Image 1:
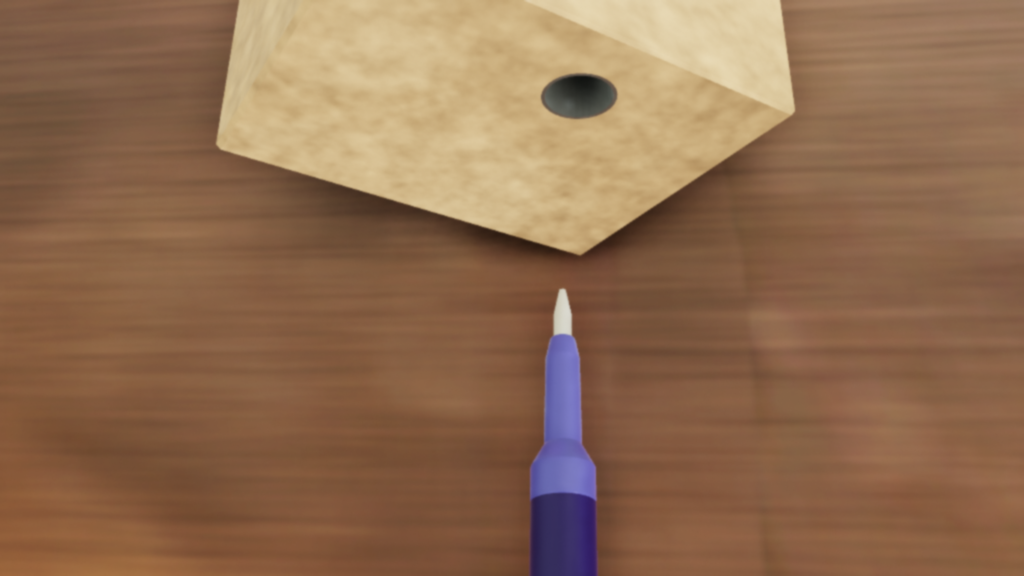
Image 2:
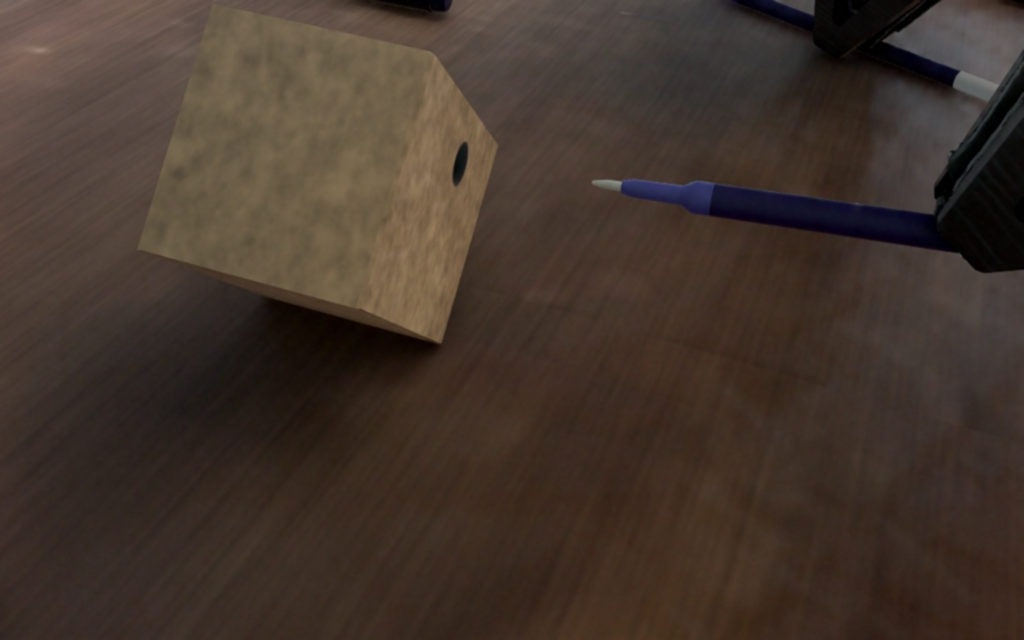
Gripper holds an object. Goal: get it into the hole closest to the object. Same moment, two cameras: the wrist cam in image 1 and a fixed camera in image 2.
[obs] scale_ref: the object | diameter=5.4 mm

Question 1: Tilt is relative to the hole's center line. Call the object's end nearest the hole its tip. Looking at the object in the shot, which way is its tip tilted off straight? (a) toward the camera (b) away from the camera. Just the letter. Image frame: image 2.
b
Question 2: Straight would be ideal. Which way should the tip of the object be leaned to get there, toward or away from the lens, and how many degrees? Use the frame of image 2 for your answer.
Toward the lens, 3°
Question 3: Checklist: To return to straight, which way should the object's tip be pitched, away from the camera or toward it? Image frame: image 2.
The tip should be pitched 3° toward the camera.
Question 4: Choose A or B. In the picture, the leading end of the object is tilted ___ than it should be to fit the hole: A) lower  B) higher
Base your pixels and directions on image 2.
A
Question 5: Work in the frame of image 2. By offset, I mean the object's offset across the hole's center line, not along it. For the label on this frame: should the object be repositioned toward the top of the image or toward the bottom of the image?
Bottom
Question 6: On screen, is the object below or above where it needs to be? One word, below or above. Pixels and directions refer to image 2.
above
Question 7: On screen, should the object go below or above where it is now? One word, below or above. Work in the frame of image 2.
below
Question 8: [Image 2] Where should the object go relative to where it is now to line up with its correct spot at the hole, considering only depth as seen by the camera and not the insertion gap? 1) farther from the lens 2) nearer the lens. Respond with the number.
1
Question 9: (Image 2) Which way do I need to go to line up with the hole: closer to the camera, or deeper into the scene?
Deeper into the scene.
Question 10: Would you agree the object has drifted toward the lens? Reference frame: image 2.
Yes
